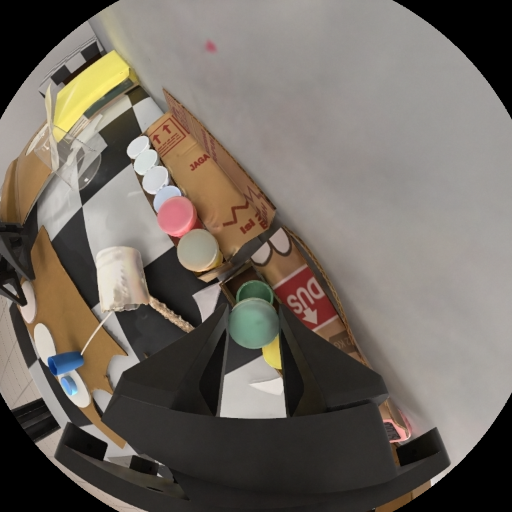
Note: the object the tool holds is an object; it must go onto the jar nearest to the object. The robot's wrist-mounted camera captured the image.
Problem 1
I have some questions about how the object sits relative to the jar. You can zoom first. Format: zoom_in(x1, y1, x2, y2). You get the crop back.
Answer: zoom_in(180, 240, 310, 370)
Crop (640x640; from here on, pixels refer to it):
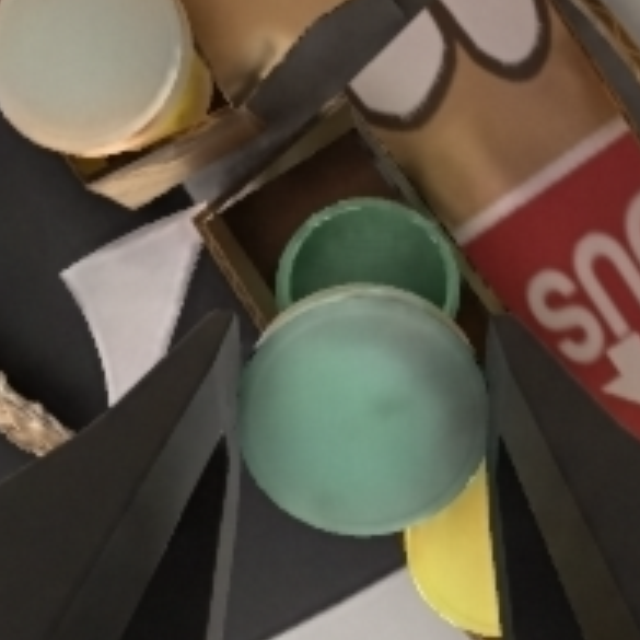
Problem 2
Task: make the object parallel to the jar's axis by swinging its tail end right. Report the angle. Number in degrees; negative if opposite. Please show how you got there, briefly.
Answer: Leading end at [363, 400]
10 mm back along its center line: [363, 424]
If it were straight, that would be at [362, 415]
The difference has a component of 0.8 px right
At about 8.6 px/mm, that's 0.8 / 8.6 = 0.1 mm
Its tail end leans asin(0.1 / 10) = 1° that way, so its leading end points left
=> -1
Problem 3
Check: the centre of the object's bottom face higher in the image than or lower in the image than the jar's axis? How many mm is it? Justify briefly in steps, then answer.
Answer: Leading end at [363, 400], jar at [367, 290]
Gap along the axis ≈ 11.0 mm
Pushed straight on, it lands at [364, 387]
Its miss has a component of 96.9 px toward the bottom of the picture
Scale that way ≈ 7.18 px/mm
Offset = 96.9 / 7.18 = 13.5 mm
=> lower, 13.5 mm
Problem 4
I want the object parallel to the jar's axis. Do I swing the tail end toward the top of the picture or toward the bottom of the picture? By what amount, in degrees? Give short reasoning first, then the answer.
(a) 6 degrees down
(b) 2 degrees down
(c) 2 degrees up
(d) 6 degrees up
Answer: Leading end at [363, 400]
10 mm back along its center line: [363, 424]
If it were straight, that would be at [362, 415]
The difference has a component of 9.0 px toward the bottom of the picture
At about 8.28 px/mm, that's 9.0 / 8.28 = 1.1 mm
Its tail end leans asin(1.1 / 10) = 6° that way, so its leading end points toward the top of the picture
=> d
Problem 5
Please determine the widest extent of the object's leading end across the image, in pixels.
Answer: 241 px
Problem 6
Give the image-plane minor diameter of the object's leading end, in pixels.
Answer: 226 px
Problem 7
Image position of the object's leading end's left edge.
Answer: [242, 399]
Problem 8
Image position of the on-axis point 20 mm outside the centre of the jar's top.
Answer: [365, 300]
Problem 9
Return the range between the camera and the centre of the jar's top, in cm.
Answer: 13.6 cm
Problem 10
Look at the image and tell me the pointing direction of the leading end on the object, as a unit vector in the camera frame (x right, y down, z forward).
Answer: [0.00, 0.04, 1.00]
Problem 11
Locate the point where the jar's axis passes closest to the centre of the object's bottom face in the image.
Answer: [366, 295]
